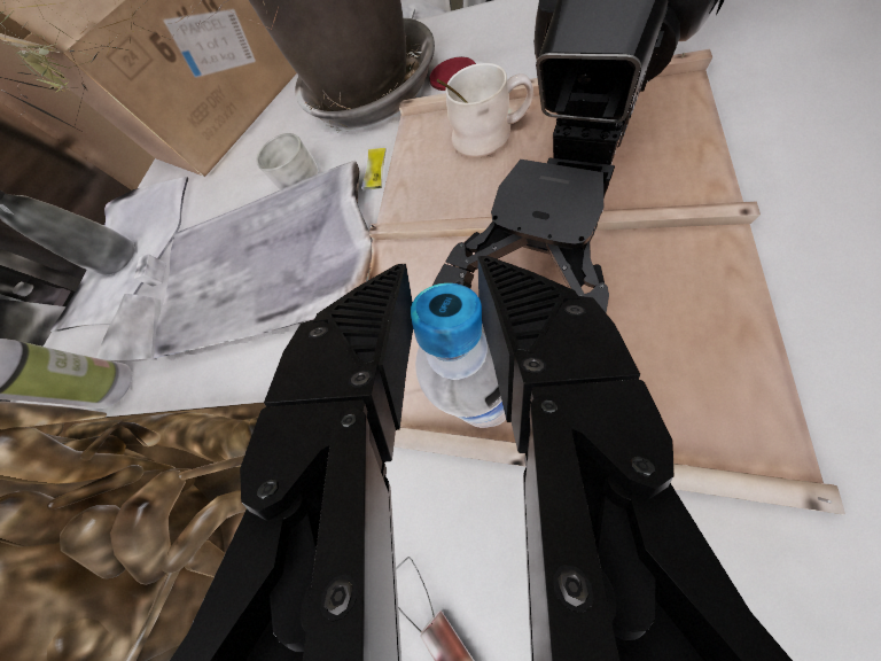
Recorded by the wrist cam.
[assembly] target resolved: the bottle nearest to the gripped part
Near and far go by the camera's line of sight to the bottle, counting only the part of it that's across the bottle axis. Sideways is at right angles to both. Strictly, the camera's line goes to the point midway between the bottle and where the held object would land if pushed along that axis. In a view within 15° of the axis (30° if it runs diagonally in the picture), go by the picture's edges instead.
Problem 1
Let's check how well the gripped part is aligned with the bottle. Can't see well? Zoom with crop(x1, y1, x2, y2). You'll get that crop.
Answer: crop(380, 270, 500, 390)
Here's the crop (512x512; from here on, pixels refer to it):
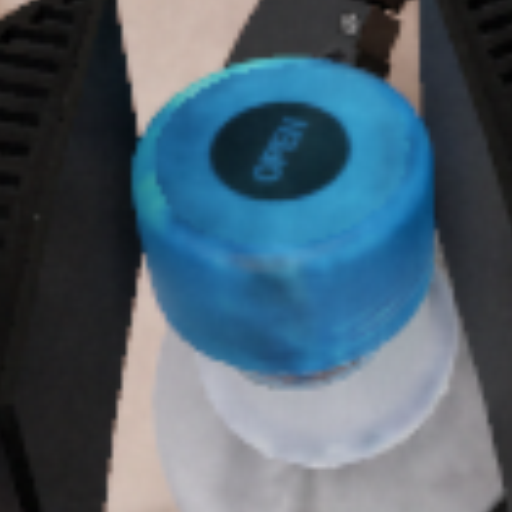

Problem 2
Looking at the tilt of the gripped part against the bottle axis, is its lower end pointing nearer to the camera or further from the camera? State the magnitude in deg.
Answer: 14.5 degrees nearer

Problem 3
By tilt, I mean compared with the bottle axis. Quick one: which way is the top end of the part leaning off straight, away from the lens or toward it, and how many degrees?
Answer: Away from the lens, 14.5°
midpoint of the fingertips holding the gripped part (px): (275,83)
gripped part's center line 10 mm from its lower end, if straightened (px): (272,226)
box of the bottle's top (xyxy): [196, 193, 409, 398]
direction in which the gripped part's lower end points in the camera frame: [0.09, 0.65, 0.76]

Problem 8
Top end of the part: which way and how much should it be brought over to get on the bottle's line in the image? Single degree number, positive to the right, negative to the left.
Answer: -14.7°
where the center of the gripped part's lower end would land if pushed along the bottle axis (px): (305,286)

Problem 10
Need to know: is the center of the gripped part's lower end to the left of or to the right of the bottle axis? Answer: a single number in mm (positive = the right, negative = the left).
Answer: +0.8
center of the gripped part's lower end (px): (291,260)
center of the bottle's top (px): (300,293)
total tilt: 20.5 degrees
